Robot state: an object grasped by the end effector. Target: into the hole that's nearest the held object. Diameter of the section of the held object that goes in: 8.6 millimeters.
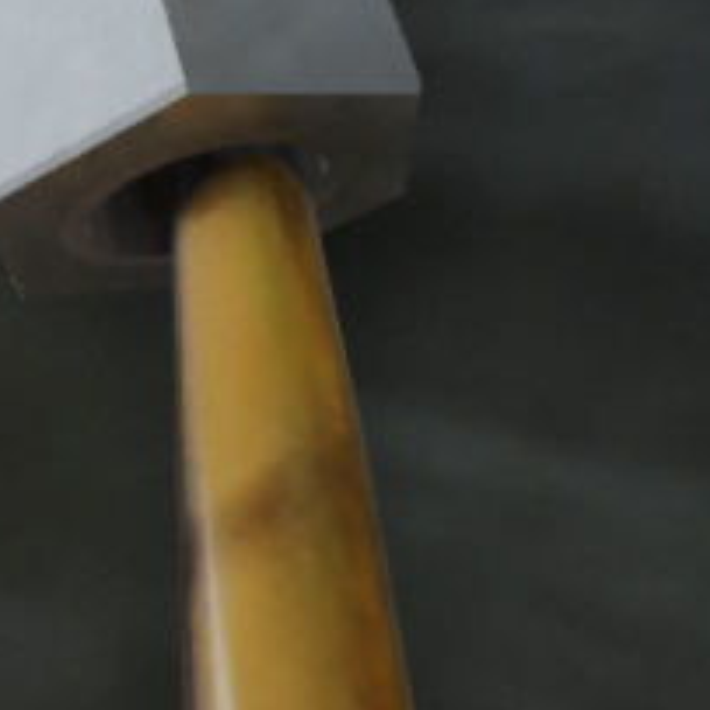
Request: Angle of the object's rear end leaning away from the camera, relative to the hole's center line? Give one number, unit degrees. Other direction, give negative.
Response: -18
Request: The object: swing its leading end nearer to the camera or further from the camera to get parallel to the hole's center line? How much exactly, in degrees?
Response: Nearer, 18 degrees
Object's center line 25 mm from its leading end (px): [294, 667]
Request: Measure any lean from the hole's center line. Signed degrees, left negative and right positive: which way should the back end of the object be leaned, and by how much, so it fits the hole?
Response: +8°
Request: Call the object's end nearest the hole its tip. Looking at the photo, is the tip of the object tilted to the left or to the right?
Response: To the right.
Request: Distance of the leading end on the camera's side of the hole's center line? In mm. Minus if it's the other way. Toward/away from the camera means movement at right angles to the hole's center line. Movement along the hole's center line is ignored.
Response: 3.7
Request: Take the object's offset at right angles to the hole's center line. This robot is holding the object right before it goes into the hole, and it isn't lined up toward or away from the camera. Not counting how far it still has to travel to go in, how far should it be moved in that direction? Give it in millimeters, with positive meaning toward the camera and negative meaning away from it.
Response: -3.7 mm
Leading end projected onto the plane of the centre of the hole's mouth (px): [234, 169]
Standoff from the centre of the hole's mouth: 1.3 mm
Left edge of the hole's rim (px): [87, 238]
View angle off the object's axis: 50 degrees
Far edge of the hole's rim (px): [222, 244]
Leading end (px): [240, 190]
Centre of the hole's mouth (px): [209, 203]
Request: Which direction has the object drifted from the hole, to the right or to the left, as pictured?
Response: It has drifted to the right.
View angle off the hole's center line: 68 degrees
